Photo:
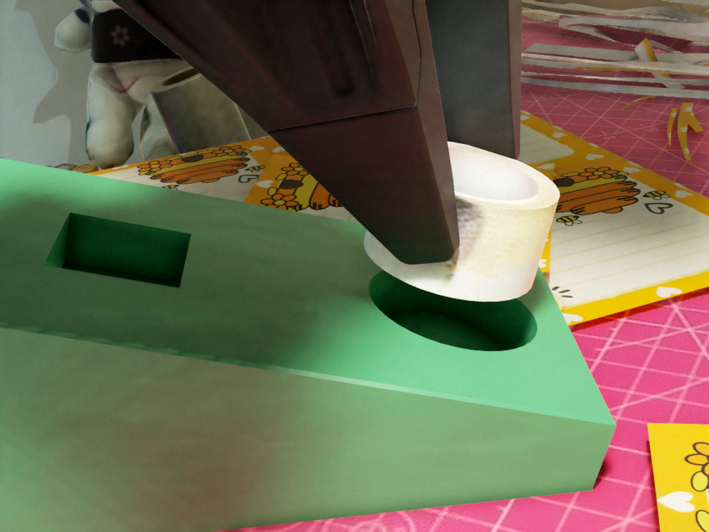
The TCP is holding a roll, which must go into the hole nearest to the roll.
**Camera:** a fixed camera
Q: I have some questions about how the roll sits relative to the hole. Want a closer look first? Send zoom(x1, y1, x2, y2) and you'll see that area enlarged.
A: zoom(270, 90, 650, 470)
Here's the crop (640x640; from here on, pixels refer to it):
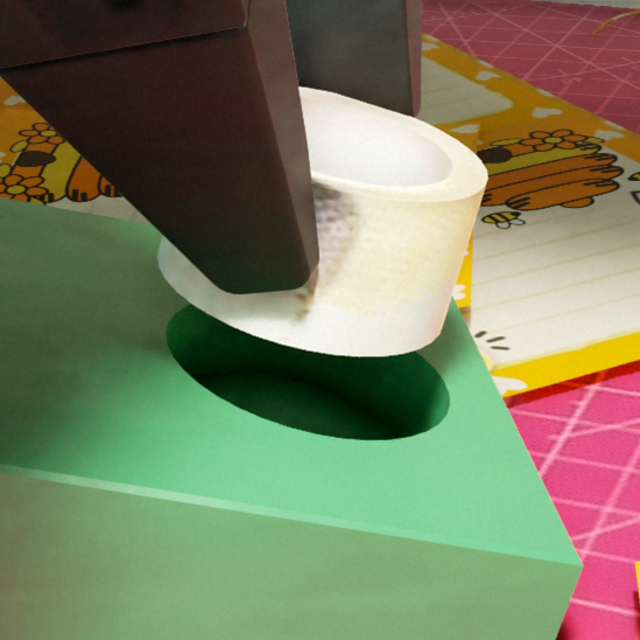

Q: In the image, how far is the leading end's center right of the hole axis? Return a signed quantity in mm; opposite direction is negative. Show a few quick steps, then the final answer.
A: Leading end at (300,285), hole at (308,363)
Gap along the axis ≈ 9.6 mm
Pushed straight in, it lands at (280,356)
Its miss has a component of 28.5 px left
Scale that way ≈ 8.32 px/mm
Offset = 28.5 / 8.32 = 3.4 mm
Answer: -3.4

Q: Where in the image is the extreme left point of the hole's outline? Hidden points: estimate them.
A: (168,323)

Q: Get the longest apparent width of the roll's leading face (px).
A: 293 px

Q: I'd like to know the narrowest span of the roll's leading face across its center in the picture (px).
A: 113 px

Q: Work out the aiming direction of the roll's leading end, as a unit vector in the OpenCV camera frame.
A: [-0.20, 0.89, 0.41]

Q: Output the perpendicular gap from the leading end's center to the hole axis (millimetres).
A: 3.4 mm
